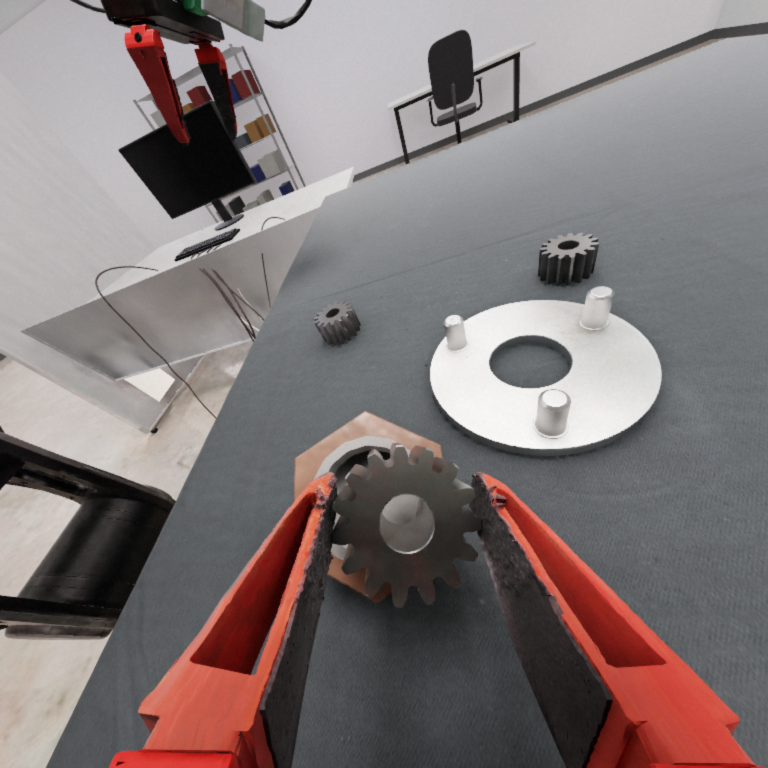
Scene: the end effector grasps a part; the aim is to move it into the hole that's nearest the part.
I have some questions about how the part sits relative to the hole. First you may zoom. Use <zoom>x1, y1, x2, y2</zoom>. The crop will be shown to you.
<zoom>250, 410, 510, 670</zoom>
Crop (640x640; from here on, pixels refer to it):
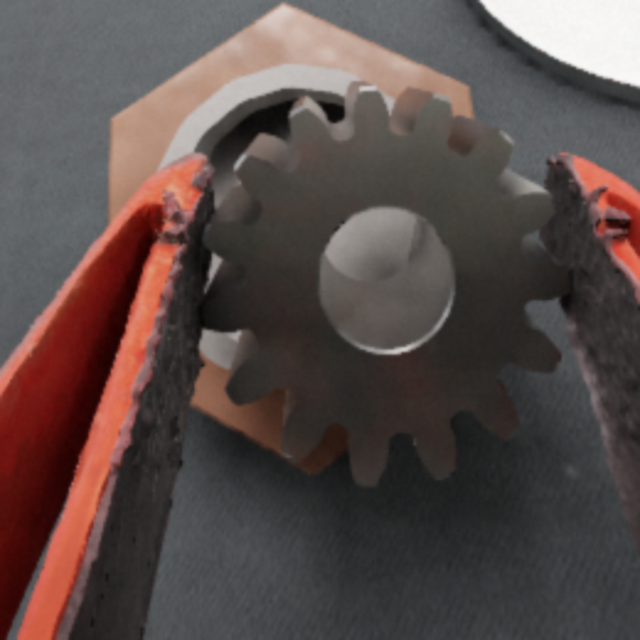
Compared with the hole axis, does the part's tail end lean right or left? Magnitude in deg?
Right, 3°
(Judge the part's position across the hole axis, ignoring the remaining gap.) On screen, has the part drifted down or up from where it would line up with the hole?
Down
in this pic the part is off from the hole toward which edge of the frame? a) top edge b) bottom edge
b
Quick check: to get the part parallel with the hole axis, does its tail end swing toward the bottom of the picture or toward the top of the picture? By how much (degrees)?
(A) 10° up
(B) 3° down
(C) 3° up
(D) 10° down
A
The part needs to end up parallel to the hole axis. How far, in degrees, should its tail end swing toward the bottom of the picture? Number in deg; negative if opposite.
-10
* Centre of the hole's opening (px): (296, 214)
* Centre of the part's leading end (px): (369, 227)
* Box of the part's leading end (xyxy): [227, 81, 512, 383]
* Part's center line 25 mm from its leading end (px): (385, 277)
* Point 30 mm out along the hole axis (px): (279, 217)
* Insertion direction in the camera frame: [0.03, 0.35, 0.94]
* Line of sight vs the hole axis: 4°
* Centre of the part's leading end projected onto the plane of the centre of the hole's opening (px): (367, 224)
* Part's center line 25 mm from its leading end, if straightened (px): (373, 233)
